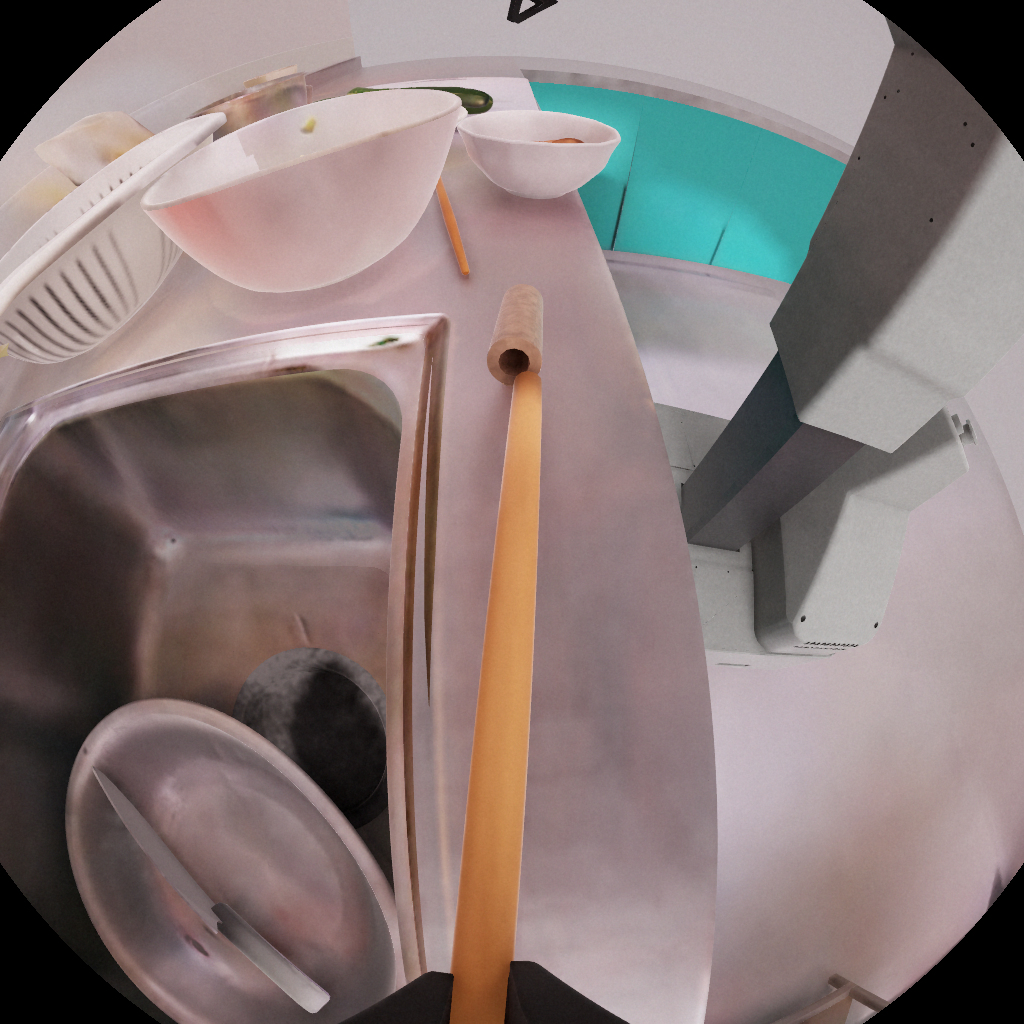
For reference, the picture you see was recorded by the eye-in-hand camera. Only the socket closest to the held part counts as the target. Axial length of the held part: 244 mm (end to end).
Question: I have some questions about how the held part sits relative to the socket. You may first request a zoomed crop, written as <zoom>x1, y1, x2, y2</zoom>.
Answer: <zoom>480, 340, 610, 470</zoom>
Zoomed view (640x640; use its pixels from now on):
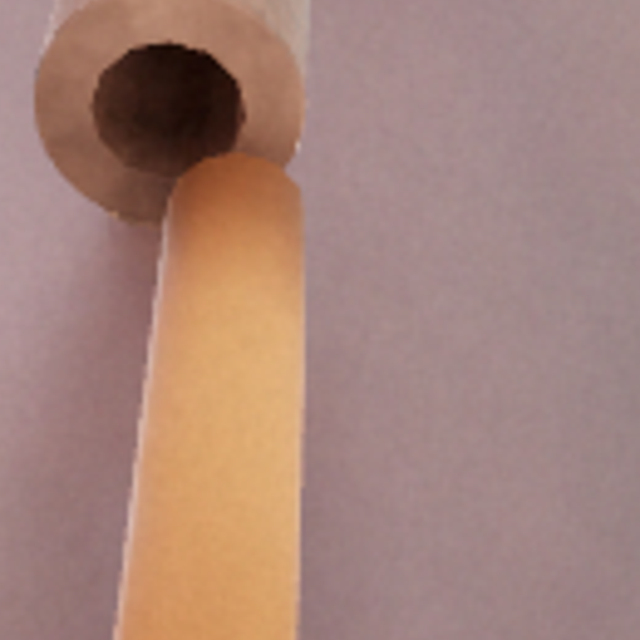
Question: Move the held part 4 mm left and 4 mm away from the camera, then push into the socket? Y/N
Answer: No. That move goes the wrong way. Shift the held part 4 mm left and 4 mm towards the camera. Then slide it straight in.
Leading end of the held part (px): [237, 202]
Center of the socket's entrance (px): [168, 110]
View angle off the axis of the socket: 27.1°
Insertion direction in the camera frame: [0.07, -0.73, 0.68]
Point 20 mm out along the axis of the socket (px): [138, 317]
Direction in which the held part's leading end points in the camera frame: [0.07, -0.74, 0.67]
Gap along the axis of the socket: 2 mm
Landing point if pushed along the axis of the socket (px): [238, 186]
